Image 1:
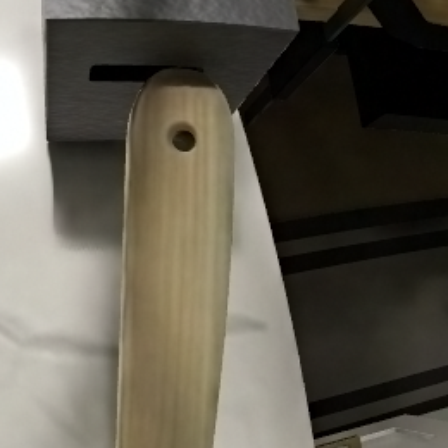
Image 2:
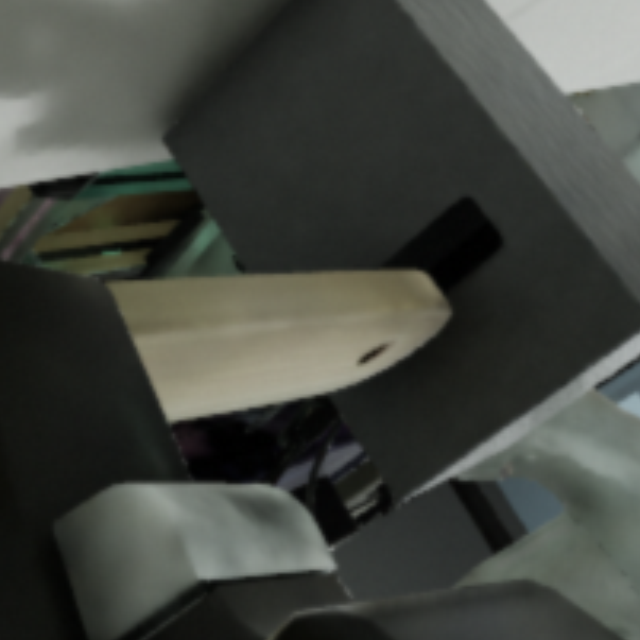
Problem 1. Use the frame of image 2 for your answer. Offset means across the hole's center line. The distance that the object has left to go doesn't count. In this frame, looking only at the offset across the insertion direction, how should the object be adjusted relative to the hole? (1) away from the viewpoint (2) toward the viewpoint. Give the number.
2
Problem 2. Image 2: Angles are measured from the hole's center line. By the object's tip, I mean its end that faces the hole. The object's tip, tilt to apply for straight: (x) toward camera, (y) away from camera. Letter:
x
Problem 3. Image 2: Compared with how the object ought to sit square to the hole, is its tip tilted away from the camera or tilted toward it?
Away from the camera
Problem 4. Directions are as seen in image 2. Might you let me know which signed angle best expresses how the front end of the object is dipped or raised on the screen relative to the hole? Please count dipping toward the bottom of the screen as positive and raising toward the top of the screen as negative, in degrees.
+4.3°
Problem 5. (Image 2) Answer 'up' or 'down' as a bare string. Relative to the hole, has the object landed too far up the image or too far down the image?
down
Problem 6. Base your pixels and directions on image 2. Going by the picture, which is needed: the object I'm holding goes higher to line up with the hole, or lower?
higher
